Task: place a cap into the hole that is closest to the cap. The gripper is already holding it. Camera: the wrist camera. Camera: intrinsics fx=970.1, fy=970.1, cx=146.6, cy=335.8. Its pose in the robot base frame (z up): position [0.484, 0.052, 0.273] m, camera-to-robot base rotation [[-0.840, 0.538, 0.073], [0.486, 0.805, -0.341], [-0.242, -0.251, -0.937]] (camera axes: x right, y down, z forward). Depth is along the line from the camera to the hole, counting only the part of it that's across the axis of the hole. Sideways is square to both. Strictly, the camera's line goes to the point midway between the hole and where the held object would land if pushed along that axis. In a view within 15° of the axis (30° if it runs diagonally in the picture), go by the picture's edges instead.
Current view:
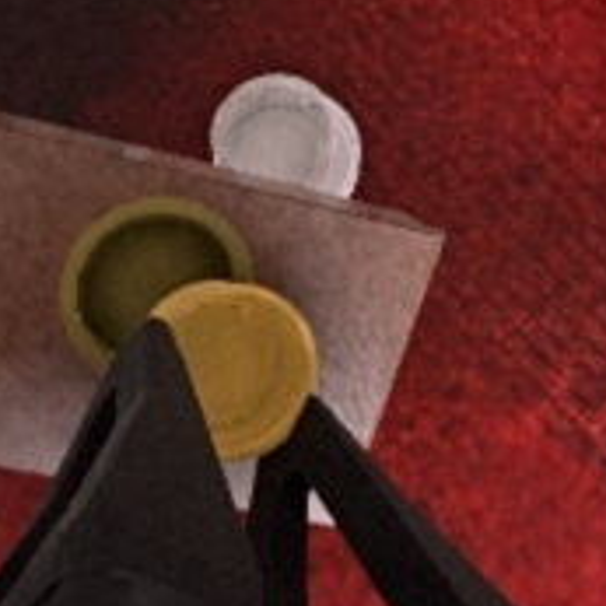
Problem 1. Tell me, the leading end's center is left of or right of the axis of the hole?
right
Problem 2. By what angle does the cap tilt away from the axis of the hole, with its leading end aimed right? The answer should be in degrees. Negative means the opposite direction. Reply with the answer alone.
-10
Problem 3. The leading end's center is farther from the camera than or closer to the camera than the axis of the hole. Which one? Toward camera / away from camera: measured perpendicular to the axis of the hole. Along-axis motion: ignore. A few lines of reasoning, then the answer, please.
Leading end at [208, 359], hole at [158, 295]
Gap along the axis ≈ 12.9 mm
Pushed straight in, it lands at [196, 337]
Its miss has a component of 54.6 px farther from the camera
Scale that way ≈ 4.78 px/mm
Offset = 54.6 / 4.78 = 11.4 mm
=> farther
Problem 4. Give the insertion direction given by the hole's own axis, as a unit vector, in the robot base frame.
[0.00, -0.64, -0.77]
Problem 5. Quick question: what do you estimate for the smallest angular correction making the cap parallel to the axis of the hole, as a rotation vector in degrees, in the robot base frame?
[-3, 8, -7]
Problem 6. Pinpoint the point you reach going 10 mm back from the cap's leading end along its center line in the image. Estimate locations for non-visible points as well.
[226, 371]
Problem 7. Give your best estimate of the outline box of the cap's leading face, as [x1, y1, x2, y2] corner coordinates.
[131, 280, 283, 436]
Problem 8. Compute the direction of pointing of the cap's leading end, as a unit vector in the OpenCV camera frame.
[-0.25, -0.19, 0.95]
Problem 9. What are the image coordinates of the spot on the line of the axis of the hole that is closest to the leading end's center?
[168, 315]
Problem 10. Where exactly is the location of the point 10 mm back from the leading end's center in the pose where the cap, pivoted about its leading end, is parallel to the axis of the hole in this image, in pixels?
[219, 379]
